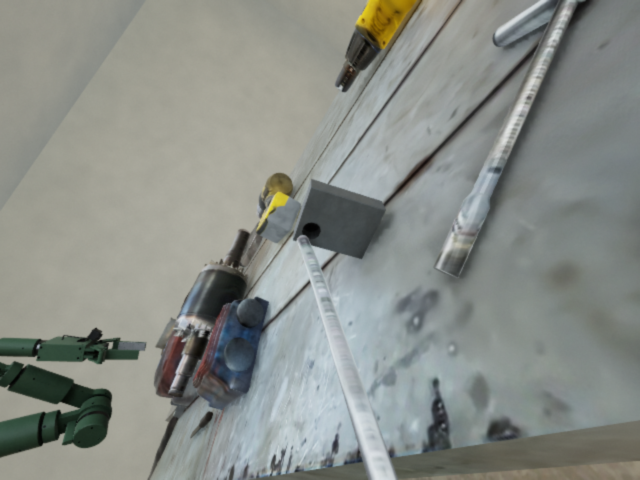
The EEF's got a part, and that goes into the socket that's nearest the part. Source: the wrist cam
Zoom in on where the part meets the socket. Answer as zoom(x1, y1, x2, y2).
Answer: zoom(240, 190, 340, 290)
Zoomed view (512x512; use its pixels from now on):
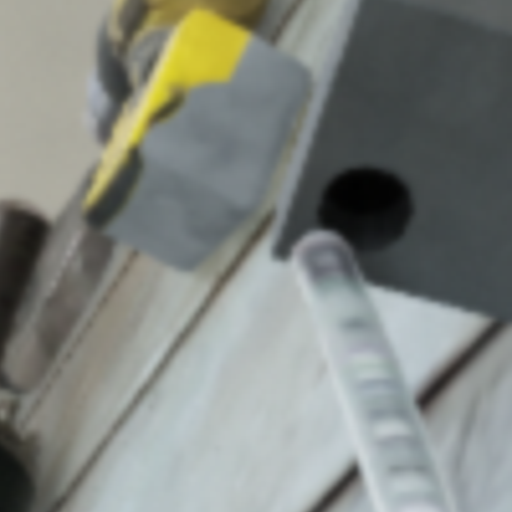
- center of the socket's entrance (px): (365, 210)
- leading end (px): (320, 256)
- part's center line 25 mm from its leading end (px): (345, 338)
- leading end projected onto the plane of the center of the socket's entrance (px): (321, 242)
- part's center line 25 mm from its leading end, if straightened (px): (316, 346)
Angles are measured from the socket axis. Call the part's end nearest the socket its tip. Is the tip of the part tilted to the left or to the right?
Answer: The tip is tilted to the left.
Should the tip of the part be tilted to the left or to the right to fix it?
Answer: The tip should be tilted to the right.
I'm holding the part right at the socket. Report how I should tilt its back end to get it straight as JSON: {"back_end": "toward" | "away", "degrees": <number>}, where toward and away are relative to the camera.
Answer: {"back_end": "away", "degrees": 3}
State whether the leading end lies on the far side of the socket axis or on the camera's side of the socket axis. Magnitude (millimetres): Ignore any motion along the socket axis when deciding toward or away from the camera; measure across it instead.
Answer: 6.1 mm to the far side
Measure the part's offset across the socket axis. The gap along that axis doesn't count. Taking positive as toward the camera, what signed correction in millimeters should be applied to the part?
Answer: +6.1 mm
